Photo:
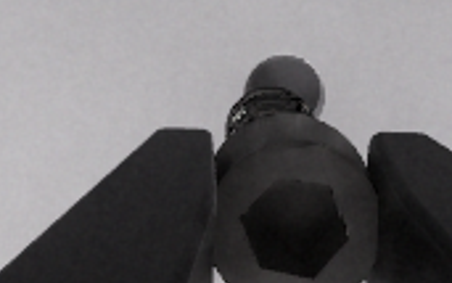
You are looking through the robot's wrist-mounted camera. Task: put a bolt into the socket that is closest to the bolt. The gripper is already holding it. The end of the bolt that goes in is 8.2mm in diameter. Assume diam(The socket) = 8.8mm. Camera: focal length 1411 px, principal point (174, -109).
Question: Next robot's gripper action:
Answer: Tilt the bolt's back end 3 degrees left and 8 degrees up in the image, pivoting on its leading end. Shift the bolt 2.0 mm right and 0.9 mm up in the image. Then slide it straight in.
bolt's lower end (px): (269, 129)
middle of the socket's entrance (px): (284, 94)
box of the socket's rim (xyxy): [245, 54, 324, 134]
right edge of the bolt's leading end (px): (315, 129)
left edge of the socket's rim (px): (244, 94)
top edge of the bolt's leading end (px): (270, 84)
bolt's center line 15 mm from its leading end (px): (281, 175)
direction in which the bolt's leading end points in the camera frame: [0.00, -0.08, 1.00]
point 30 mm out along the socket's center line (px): (291, 119)
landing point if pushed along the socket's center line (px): (266, 102)
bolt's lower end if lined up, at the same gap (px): (291, 120)
